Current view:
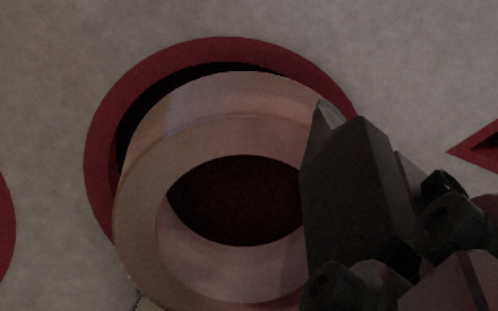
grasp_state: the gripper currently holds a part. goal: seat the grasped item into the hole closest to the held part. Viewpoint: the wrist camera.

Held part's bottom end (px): [244, 180]
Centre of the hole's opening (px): [227, 176]
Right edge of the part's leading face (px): [362, 182]
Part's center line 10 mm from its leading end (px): [244, 210]
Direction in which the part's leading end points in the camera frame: [-0.04, -0.51, 0.86]
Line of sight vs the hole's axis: 25.4°
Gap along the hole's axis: 5.8 mm
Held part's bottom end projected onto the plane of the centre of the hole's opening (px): [244, 167]
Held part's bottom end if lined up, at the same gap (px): [227, 189]
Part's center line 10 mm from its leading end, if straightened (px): [244, 206]
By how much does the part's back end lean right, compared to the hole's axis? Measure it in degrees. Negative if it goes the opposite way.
+0.1
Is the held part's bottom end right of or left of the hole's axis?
Right
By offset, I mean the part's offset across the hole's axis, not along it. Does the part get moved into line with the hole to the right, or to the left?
left
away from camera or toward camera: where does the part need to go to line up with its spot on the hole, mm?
away from camera, 1.9 mm
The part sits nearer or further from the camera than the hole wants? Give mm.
Nearer, 1.9 mm.
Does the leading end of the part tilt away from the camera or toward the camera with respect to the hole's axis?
Toward
